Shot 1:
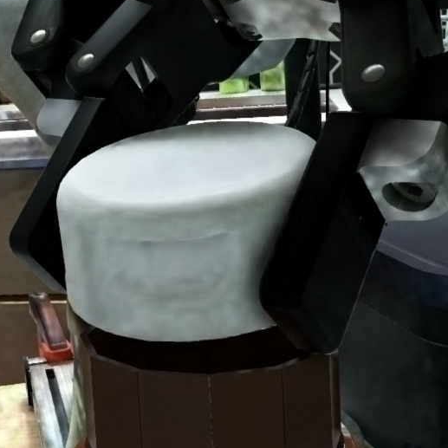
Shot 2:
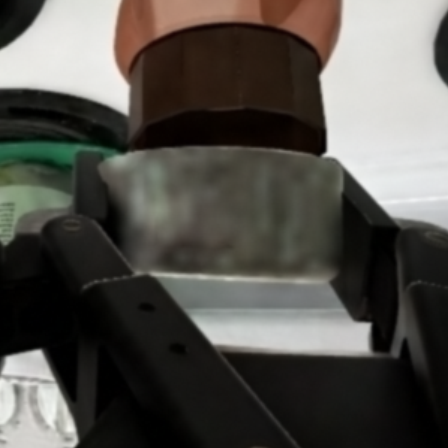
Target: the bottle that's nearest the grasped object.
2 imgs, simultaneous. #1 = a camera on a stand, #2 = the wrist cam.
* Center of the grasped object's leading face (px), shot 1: [204, 273]
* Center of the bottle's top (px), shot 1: [206, 330]
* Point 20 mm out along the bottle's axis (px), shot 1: [200, 226]
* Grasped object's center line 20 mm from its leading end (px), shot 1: [190, 177]
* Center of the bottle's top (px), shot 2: [225, 148]
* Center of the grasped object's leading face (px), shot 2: [214, 170]
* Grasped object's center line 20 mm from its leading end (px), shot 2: [216, 258]
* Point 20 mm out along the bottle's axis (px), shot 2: [228, 226]
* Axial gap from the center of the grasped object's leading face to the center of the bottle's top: 9 mm
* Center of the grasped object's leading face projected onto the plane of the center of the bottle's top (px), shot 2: [213, 135]
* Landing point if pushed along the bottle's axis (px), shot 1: [207, 317]

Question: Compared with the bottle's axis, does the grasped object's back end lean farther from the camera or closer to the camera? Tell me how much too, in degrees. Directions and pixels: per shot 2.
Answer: Farther, 11.5 degrees

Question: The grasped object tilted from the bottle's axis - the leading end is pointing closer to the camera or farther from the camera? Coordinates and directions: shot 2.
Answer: Closer

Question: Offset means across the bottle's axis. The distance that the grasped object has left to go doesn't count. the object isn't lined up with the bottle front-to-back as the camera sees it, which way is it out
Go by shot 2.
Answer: forward, toward the camera

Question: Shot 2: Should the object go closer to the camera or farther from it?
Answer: Farther

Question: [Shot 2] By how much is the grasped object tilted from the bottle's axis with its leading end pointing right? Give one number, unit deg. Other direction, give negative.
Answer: 0.5

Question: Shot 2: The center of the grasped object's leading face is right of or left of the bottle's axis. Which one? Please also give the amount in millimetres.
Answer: Left, 3 mm

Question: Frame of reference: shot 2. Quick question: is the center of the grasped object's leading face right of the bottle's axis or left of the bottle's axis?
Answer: Left

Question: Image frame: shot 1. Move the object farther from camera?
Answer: No

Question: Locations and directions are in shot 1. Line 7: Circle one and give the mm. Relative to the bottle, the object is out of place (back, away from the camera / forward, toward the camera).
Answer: Back, away from the camera, 8 mm
